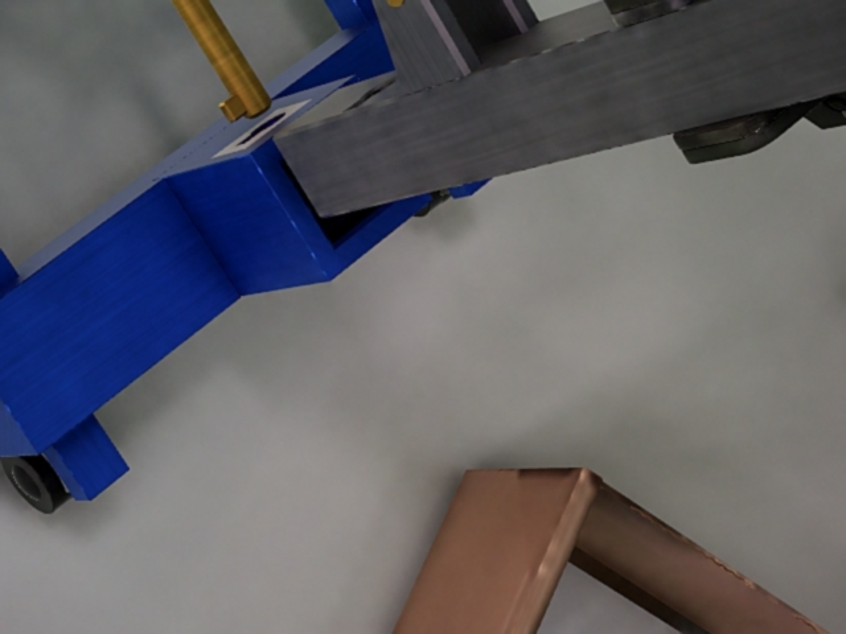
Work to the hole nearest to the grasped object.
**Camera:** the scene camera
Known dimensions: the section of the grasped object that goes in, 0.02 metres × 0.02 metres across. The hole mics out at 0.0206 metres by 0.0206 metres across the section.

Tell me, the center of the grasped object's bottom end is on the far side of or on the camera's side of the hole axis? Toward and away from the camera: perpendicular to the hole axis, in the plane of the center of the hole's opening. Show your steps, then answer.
Leading end at (329, 153), hole at (343, 177)
Gap along the axis ≈ 11.1 mm
Pushed straight in, it lands at (303, 160)
Its miss has a component of 35.0 px towards the camera
Scale that way ≈ 4.12 px/mm
Offset = 35.0 / 4.12 = 8.5 mm
Answer: camera's side

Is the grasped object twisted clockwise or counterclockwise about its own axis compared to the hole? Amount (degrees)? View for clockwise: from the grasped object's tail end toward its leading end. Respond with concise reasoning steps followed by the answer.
Across its leading end, its midline runs from (304, 112) to (354, 195)
Matched to the hole, that would run from (303, 112) to (354, 194)
So it's rolled about 1° clockwise
Answer: clockwise, 1 degree

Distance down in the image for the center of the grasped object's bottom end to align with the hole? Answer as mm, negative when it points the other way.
5.4

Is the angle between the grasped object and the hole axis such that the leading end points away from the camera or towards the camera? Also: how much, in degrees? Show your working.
If it were straight, the grasped object would be seen about 30° from end-on
It's seen about 31° from end-on
Its tail end leans 31 - 30 = 1° away from the camera, so its leading end points towards the camera
Answer: towards, 1 degree

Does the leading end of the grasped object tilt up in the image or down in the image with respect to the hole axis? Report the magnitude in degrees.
down, 1 degree

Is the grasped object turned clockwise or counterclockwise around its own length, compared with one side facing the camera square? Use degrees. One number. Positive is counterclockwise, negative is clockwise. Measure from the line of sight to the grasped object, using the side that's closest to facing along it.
17

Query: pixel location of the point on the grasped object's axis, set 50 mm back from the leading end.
(460, 115)

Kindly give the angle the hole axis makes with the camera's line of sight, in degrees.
31 degrees

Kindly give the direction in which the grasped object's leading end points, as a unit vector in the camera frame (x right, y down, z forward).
[-0.53, 0.09, 0.85]

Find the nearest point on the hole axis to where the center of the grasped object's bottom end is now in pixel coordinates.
(370, 170)
